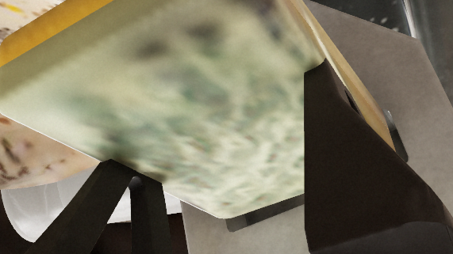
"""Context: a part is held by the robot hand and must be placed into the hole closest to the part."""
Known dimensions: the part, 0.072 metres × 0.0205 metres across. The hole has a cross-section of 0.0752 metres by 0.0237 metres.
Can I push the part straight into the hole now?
No. Turn the part 4° anticlockwise, as seen from its tail end. Then guide it straight in.
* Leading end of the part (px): [300, 170]
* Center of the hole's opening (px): [305, 172]
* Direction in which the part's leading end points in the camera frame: [0.52, 0.37, 0.77]
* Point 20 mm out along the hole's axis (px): [283, 155]
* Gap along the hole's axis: 5.0 mm
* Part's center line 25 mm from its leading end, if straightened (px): [272, 147]
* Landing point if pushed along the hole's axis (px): [306, 174]
